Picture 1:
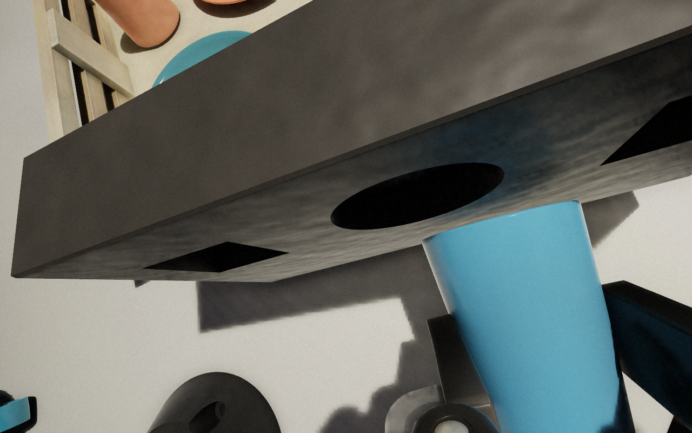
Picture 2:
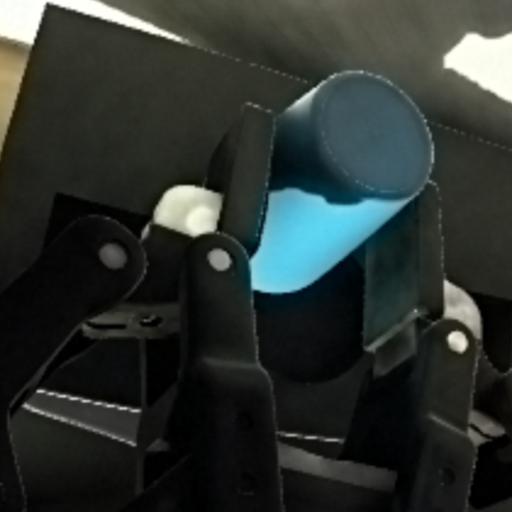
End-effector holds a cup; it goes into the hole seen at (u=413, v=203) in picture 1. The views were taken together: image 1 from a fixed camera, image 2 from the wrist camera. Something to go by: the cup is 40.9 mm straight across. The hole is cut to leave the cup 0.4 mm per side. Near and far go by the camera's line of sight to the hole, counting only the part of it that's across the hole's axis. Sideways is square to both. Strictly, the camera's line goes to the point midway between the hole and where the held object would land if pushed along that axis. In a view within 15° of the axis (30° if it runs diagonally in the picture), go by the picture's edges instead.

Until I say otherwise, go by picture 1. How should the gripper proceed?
Swing the cup's rear end 6° towards the camera, pivoting on its leading end. Move the cup 17.4 mm left and 20.6 mm towards the camera. Then slide it straight in.
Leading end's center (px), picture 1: [492, 222]
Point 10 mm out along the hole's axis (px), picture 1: [424, 242]
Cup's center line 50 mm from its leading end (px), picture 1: [553, 413]
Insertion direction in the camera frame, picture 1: [-0.19, -0.94, 0.28]
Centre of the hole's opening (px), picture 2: [310, 308]
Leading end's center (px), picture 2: [269, 218]
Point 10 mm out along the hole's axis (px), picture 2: [327, 303]
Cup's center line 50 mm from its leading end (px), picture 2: [367, 140]
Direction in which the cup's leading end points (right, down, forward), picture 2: [-0.33, 0.42, 0.85]
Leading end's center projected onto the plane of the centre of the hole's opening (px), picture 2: [260, 224]
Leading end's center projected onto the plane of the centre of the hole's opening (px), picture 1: [485, 202]
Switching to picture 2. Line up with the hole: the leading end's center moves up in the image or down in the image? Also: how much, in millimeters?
Down, 26.6 mm
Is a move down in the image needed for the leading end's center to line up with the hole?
Yes
